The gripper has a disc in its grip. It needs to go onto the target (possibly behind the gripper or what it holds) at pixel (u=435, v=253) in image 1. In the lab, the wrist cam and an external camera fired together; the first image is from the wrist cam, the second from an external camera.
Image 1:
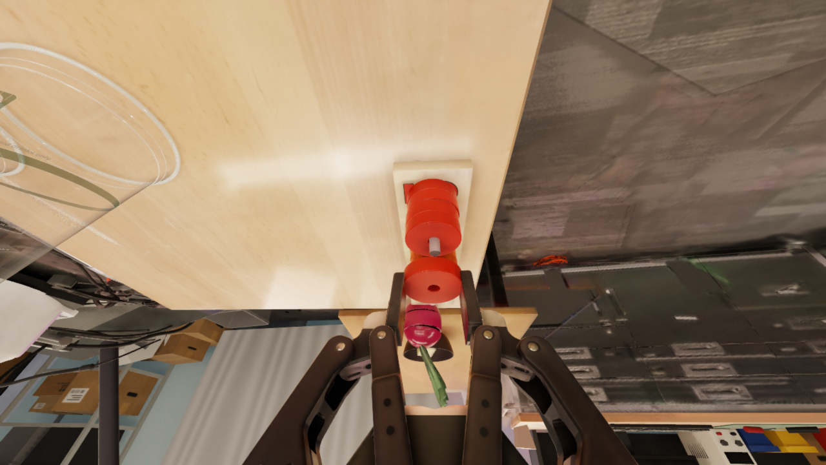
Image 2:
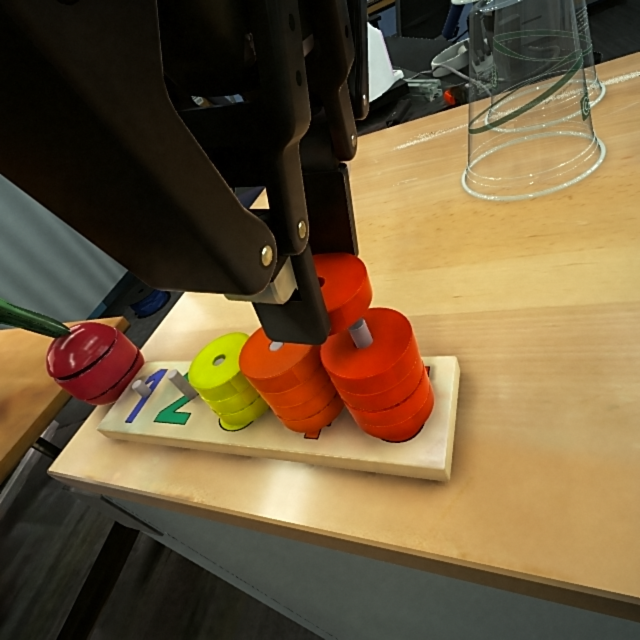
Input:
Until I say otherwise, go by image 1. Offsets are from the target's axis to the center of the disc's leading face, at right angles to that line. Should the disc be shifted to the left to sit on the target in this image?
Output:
No
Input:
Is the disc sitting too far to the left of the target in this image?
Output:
Yes
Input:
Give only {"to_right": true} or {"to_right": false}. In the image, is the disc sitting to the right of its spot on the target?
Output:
{"to_right": false}
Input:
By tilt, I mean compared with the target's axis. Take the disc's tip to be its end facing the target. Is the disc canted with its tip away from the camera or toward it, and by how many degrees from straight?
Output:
Tip away from the camera, 4°
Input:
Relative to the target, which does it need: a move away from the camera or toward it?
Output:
toward
